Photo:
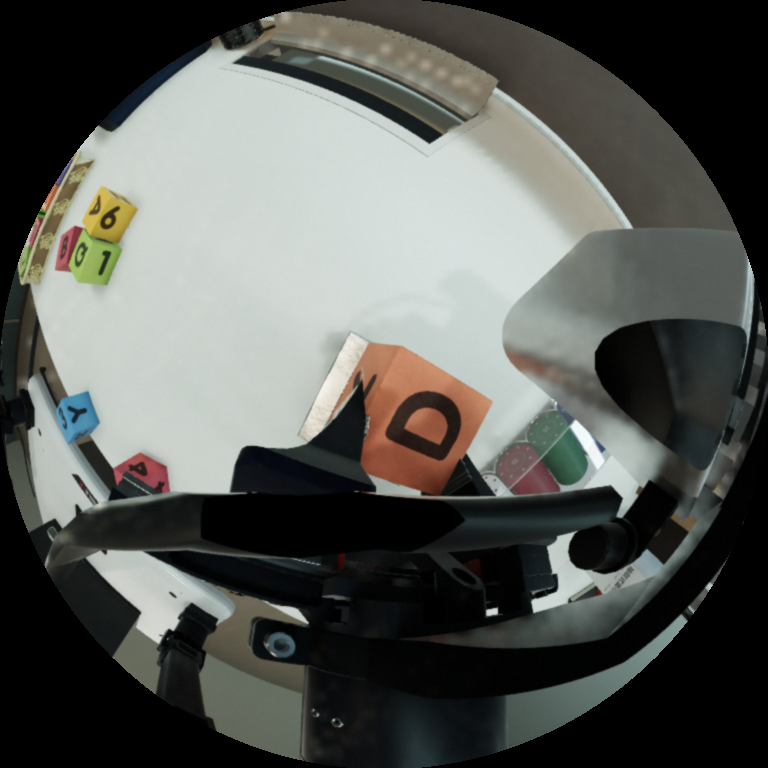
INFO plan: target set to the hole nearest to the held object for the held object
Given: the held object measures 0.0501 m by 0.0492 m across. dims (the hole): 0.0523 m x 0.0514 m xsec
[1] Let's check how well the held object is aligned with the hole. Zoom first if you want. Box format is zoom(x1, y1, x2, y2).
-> zoom(260, 260, 510, 510)
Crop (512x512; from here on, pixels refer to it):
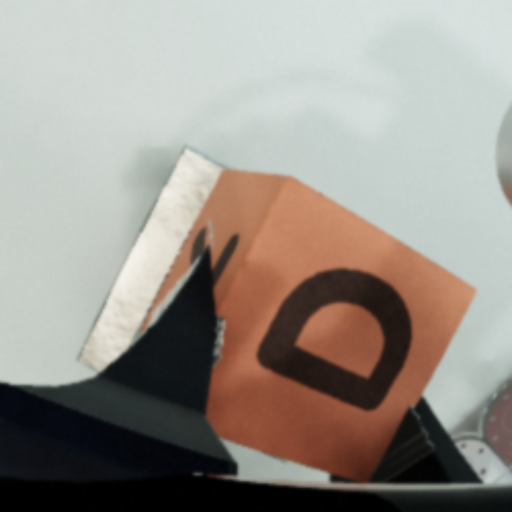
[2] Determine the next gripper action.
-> Swing the held object's tail end 15 degrees left, pivoting on its leading end. Shift the held object 0.8 cm left and 1.7 cm down in the image. Then push it straight in.
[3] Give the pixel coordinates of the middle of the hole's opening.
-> [231, 323]
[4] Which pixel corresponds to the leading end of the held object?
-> [259, 289]
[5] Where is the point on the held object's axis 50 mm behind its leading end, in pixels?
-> [334, 350]
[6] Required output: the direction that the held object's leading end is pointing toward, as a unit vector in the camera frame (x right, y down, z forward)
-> [-0.28, -0.17, 0.94]
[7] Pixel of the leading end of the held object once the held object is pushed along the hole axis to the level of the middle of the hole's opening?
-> [256, 272]
